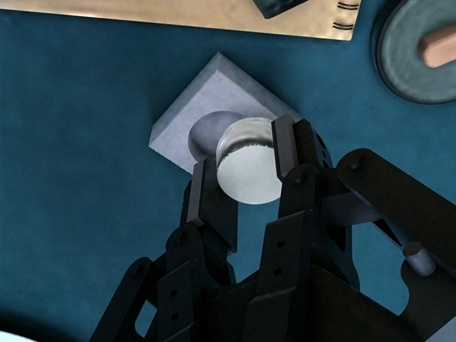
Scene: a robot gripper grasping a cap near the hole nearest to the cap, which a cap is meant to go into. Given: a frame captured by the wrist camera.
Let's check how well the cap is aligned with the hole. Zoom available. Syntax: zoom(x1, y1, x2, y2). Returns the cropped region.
zoom(160, 10, 370, 220)
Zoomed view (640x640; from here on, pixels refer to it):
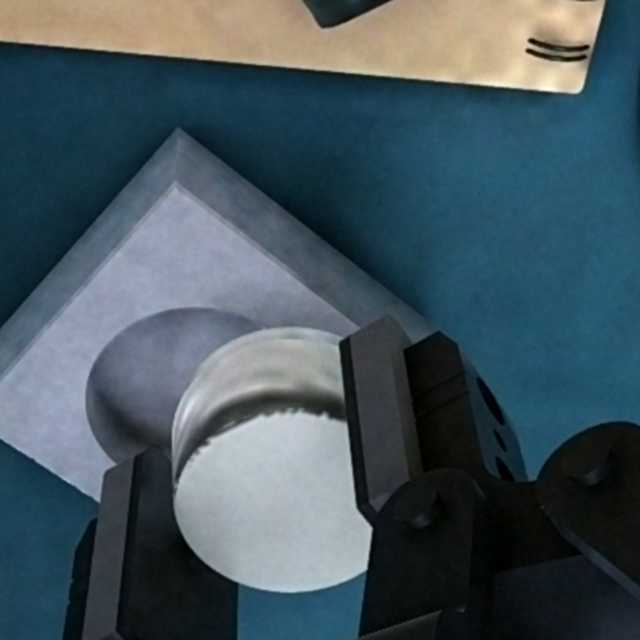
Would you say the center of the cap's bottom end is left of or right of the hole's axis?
right
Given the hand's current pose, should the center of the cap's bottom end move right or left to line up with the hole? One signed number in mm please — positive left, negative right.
13.1
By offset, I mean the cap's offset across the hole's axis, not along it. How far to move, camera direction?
10.9 mm away from the camera.
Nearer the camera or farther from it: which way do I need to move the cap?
Farther from it.
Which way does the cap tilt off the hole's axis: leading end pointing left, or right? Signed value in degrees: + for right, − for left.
1
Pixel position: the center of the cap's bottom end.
(288, 420)
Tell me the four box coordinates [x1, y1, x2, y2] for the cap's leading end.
[178, 325, 399, 508]
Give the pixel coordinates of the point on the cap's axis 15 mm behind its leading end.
(291, 487)
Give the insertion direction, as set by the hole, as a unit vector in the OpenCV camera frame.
[0.01, -0.60, 0.80]
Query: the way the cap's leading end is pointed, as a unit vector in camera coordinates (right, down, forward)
[0.02, -0.60, 0.80]
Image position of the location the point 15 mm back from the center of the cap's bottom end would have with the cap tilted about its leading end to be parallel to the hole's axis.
(292, 486)
